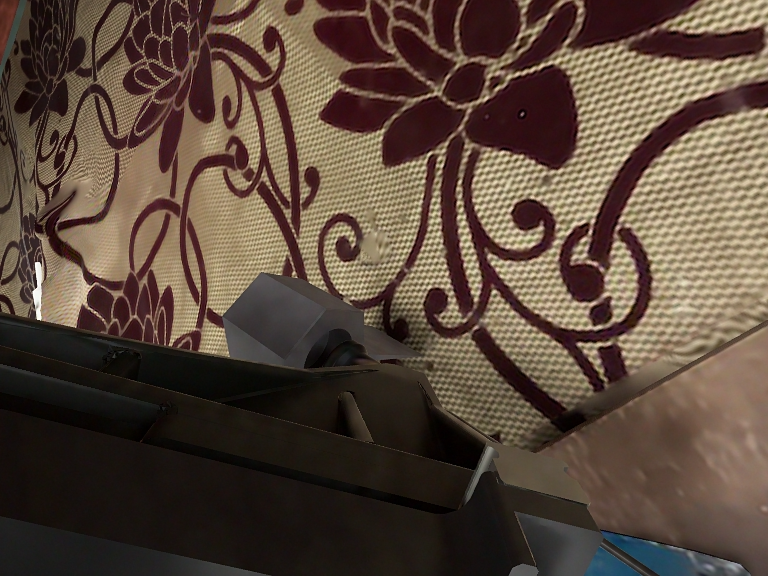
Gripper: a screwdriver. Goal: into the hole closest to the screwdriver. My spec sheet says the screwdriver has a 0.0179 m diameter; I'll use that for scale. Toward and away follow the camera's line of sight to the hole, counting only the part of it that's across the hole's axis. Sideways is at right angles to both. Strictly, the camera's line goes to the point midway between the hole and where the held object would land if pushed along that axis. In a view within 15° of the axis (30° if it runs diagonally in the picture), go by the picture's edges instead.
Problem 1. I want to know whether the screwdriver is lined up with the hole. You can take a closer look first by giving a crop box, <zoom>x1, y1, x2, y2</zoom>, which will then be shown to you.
<zoom>260, 290, 380, 410</zoom>
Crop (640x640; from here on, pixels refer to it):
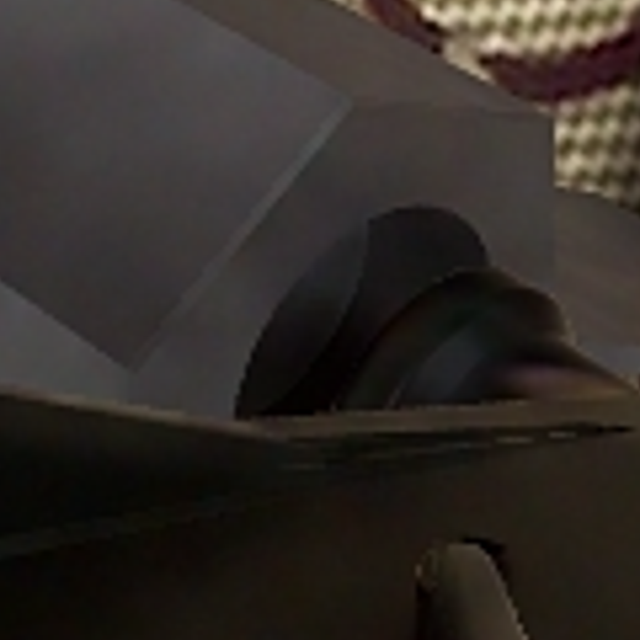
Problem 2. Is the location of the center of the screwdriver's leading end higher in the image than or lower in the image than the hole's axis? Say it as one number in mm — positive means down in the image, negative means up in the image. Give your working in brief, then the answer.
Leading end at (423, 392), hole at (367, 366)
Gap along the axis ≈ 4.7 mm
Pushed straight in, it lands at (370, 358)
Its miss has a component of 8.5 px up in the image
Scale that way ≈ 16.62 px/mm
Offset = 8.5 / 16.62 = 0.5 mm
=> -0.5
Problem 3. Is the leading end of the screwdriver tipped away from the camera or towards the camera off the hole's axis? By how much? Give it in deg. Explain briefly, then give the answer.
If it were straight, the screwdriver would be seen about 56° from end-on
It's seen about 59° from end-on
Its back end leans 59 - 56 = 3° away from the camera, so its leading end points towards the camera
=> Towards, 3 degrees
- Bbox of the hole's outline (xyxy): [231, 206, 491, 525]
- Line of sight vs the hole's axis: 54 degrees
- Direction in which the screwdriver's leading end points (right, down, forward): [-0.76, -0.40, 0.51]
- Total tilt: 4 degrees
